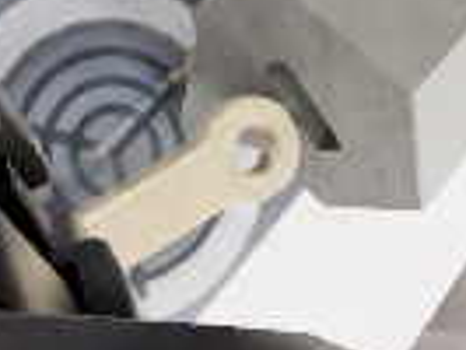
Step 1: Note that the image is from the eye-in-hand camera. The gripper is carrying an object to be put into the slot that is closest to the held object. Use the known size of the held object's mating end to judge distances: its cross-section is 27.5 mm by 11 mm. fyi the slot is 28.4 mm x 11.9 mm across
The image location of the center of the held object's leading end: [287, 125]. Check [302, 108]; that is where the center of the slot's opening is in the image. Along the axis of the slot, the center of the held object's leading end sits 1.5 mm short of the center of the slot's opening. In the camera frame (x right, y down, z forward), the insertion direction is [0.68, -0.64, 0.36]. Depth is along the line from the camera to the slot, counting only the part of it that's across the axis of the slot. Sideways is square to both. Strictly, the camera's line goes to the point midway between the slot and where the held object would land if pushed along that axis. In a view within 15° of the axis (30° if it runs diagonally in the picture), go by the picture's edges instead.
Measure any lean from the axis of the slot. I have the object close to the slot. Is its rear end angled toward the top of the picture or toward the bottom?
Top
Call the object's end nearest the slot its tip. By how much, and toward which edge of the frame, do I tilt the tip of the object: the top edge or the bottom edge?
12° toward the top edge
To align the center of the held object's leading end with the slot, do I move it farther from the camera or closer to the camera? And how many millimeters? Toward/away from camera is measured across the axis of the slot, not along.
closer, 10 mm
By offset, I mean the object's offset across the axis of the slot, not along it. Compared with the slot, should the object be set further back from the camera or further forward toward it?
Further forward
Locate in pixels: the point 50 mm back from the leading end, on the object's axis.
[131, 218]
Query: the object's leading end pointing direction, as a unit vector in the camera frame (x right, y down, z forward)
[0.81, -0.48, 0.35]
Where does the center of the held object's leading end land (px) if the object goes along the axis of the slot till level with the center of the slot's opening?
[291, 121]
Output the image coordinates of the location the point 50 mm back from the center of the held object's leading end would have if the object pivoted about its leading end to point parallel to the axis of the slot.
[157, 252]
